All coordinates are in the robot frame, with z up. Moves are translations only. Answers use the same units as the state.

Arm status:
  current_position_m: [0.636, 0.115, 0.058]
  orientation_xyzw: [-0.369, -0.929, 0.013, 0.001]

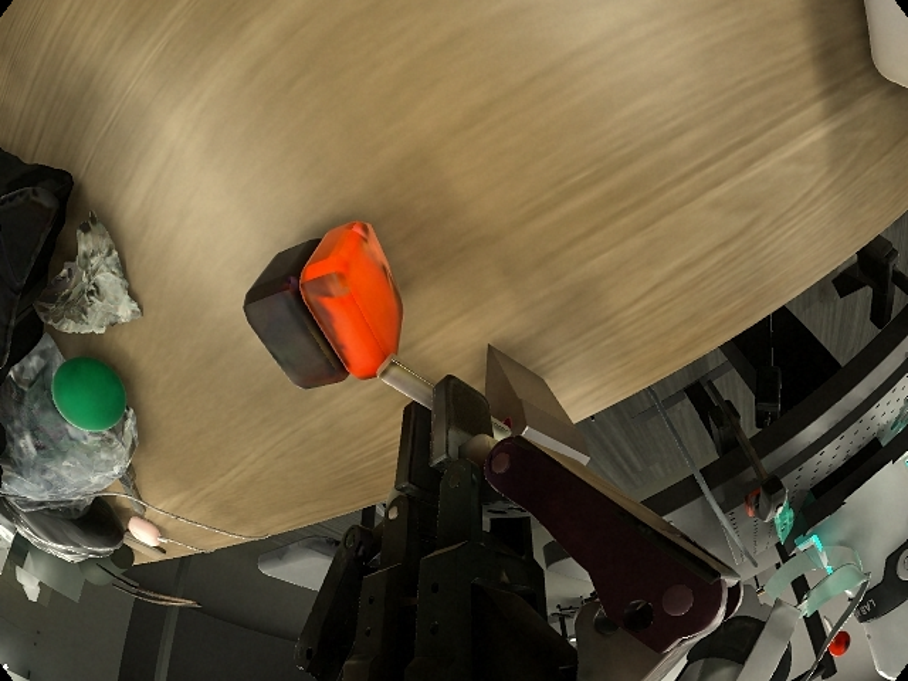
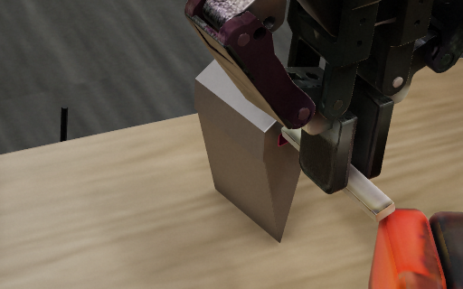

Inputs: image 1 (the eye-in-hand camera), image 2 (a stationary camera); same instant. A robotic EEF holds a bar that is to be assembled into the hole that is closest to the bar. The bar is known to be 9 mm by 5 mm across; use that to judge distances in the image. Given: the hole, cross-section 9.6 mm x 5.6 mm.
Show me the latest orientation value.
[-0.369, -0.929, 0.013, 0.001]
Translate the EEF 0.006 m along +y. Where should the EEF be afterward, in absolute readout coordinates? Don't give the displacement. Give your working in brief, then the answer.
Now at [0.636, 0.115, 0.058]
Move by [0.000, 0.006, 0.000]
x: 0.636 + 0.000 = 0.636
y: 0.115 + 0.006 = 0.121
z: 0.058 + 0.000 = 0.058
Answer: [0.636, 0.121, 0.058]
